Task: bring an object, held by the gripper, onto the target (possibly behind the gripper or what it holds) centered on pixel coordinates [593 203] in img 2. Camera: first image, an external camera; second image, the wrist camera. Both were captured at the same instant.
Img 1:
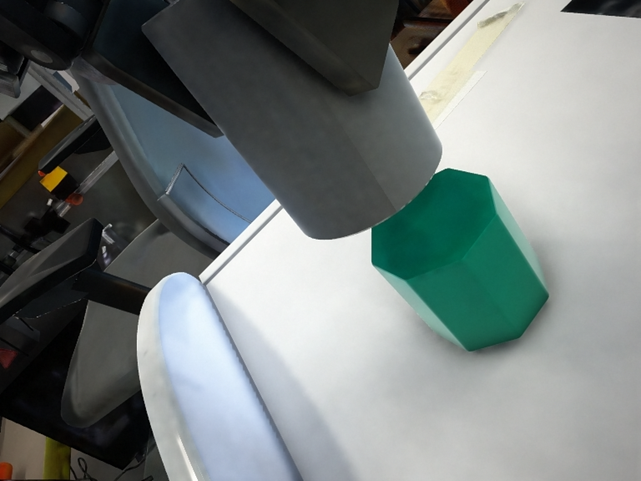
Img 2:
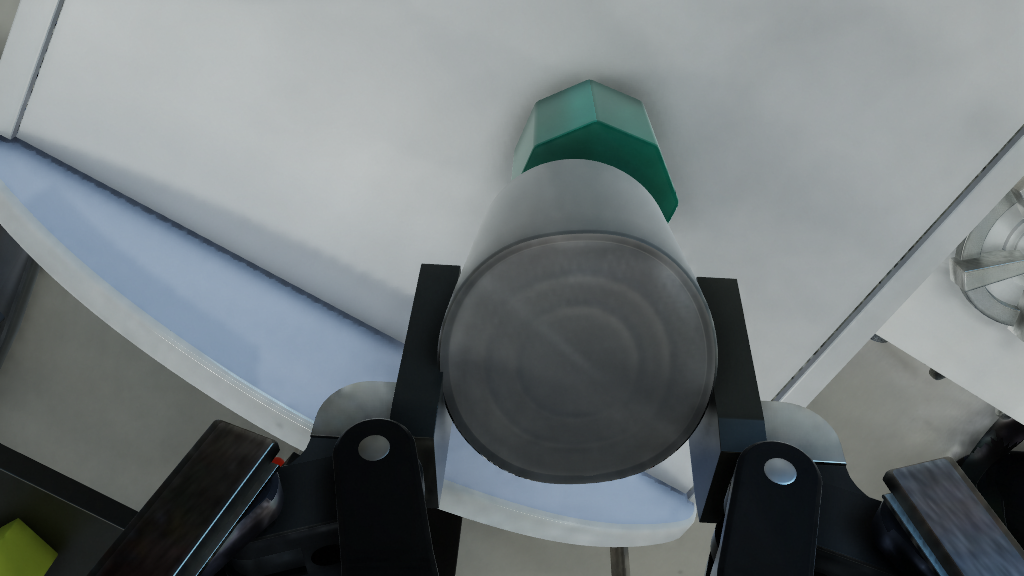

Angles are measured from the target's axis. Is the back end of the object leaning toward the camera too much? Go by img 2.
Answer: Yes

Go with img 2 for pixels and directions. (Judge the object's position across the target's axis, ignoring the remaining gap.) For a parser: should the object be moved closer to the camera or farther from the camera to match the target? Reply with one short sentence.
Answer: It should be moved closer to the camera.

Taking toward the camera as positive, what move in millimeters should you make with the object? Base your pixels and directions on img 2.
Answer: 3 mm

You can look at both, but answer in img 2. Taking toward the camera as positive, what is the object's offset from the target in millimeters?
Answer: -3 mm

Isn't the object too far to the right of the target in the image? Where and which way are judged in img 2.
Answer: No
